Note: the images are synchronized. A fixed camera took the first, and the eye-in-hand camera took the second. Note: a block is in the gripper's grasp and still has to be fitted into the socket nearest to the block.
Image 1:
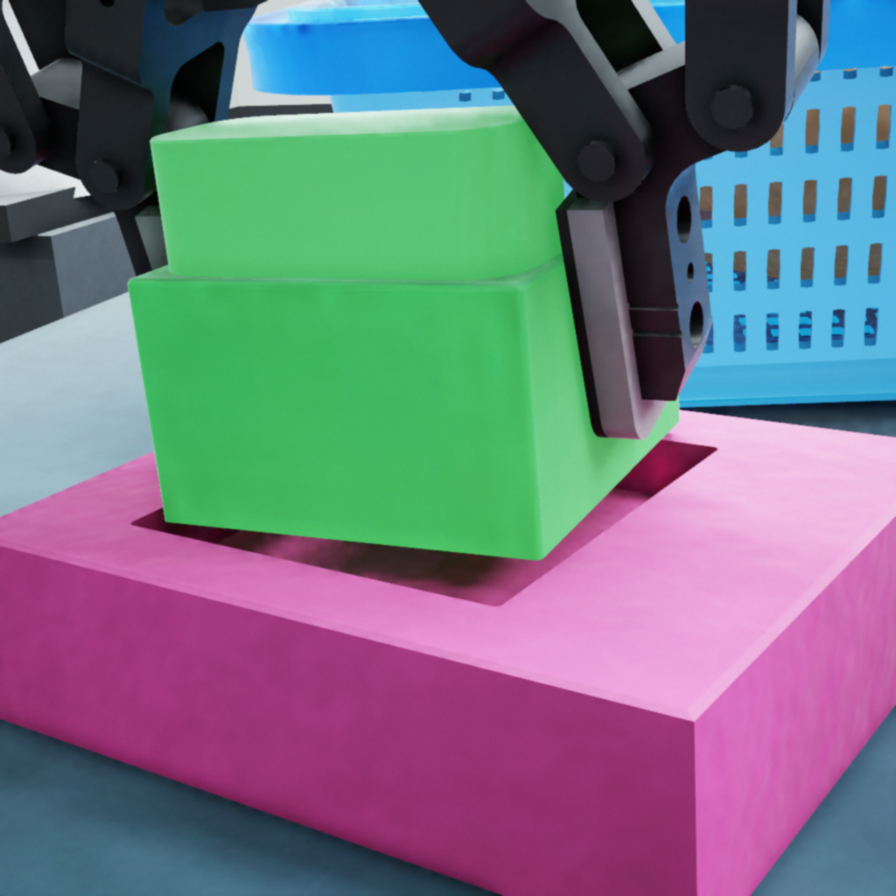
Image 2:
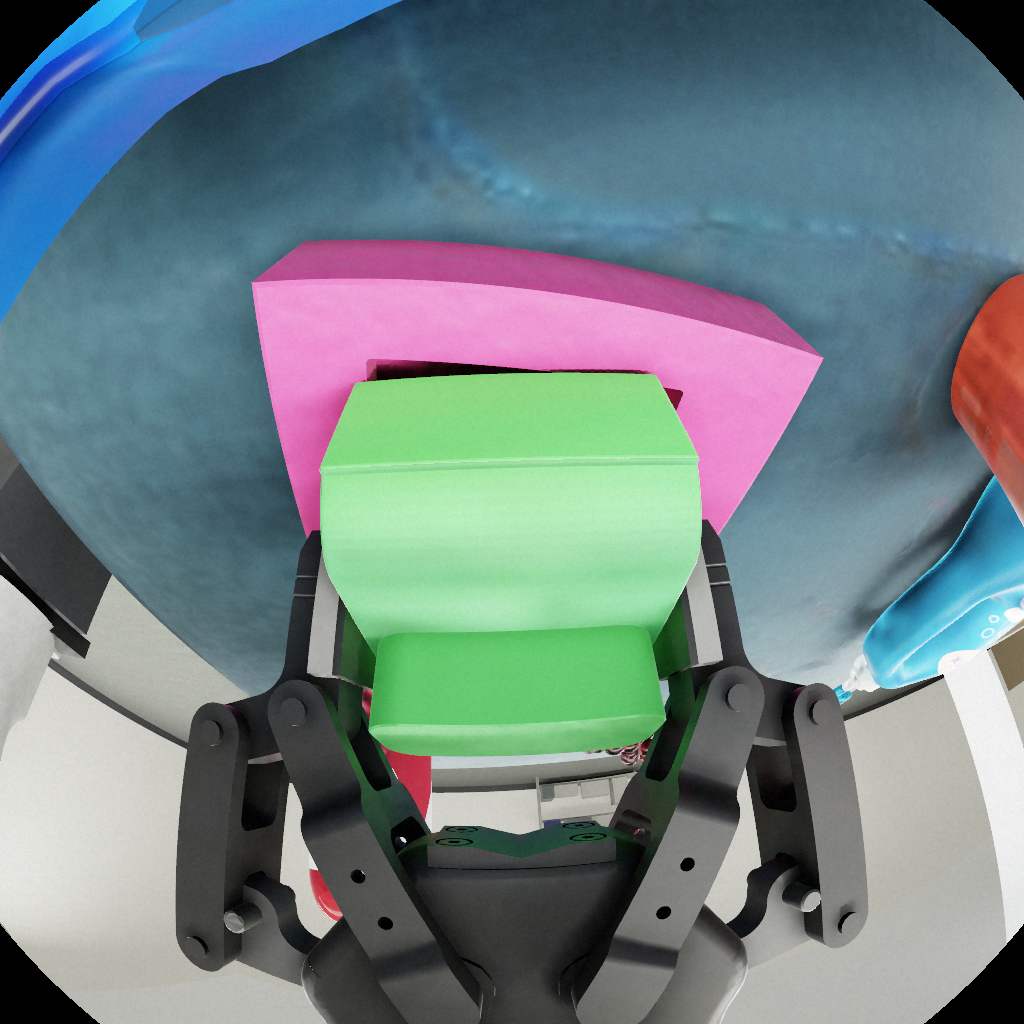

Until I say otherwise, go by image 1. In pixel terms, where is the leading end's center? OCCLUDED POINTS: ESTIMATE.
[435, 467]

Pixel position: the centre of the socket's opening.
[432, 484]

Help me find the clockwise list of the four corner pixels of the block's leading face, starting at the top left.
[162, 521], [360, 401], [681, 419], [541, 561]

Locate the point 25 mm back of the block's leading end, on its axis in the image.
[420, 315]

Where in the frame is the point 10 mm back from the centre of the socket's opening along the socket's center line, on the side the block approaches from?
[428, 425]

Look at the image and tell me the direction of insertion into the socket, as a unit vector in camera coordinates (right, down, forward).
[0.07, 0.94, 0.32]

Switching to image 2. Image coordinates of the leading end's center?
[508, 486]

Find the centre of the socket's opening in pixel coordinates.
[511, 489]

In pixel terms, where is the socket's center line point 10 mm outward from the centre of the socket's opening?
[513, 519]

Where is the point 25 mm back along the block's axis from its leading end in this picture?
[512, 571]

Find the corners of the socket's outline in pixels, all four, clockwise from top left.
[365, 358], [684, 390], [601, 571], [384, 563]

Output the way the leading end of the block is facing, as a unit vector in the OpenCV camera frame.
[-0.03, -0.74, 0.68]

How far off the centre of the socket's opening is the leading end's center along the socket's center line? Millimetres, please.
1.8 mm

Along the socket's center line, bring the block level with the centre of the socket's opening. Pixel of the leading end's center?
[508, 480]

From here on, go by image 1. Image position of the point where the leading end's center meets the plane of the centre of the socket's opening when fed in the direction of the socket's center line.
[436, 478]

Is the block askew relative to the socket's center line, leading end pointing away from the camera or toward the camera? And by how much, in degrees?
1° toward

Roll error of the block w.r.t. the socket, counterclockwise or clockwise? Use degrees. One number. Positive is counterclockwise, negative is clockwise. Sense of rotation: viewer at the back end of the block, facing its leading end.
9

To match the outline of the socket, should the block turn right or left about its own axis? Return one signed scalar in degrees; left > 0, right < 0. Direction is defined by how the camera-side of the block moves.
9

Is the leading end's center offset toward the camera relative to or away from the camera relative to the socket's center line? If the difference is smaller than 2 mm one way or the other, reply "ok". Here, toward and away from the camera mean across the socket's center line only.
Away

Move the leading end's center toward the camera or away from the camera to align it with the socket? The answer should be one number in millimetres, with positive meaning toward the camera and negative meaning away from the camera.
2.9
